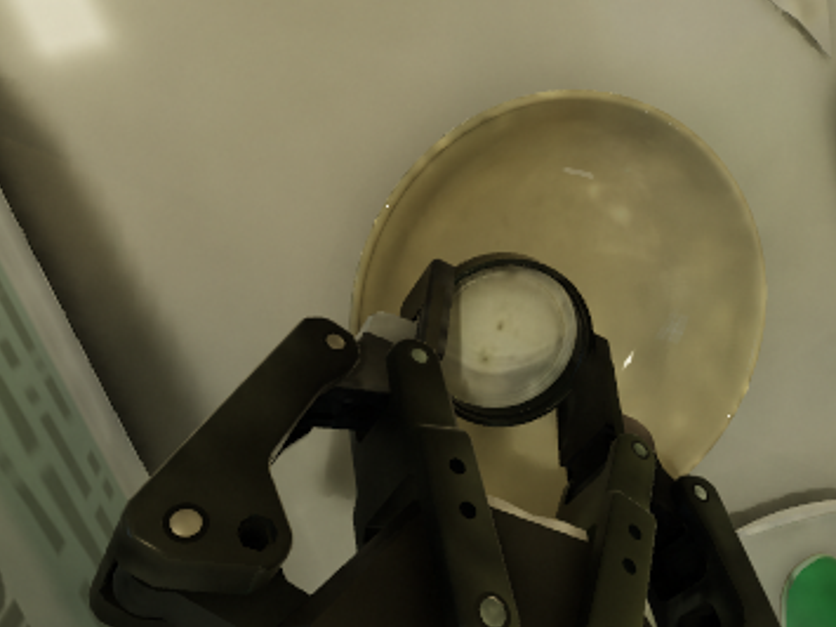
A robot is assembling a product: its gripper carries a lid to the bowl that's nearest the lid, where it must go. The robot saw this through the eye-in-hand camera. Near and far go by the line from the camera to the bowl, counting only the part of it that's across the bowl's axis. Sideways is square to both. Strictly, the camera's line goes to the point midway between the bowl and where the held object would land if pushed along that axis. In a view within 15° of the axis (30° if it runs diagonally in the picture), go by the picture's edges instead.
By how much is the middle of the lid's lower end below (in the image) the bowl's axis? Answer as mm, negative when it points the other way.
14.4
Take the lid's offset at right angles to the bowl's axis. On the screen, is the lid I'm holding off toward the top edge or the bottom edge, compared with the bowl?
bottom
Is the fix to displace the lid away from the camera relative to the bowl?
Yes
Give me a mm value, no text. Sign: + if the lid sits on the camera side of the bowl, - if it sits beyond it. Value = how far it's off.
25.0
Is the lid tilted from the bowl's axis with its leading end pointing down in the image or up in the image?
Up
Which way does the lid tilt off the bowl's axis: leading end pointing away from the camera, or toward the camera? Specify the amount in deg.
Away, 2.8°
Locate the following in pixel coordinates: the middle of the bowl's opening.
[580, 325]
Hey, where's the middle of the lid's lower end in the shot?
[499, 333]
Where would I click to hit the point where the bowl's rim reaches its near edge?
[389, 214]
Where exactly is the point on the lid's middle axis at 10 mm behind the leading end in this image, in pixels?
[506, 343]
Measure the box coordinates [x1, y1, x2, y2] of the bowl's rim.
[360, 98, 760, 527]
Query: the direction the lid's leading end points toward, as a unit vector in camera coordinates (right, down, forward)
[-0.24, -0.26, 0.94]
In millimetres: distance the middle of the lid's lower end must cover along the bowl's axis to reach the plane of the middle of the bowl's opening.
5.0 mm
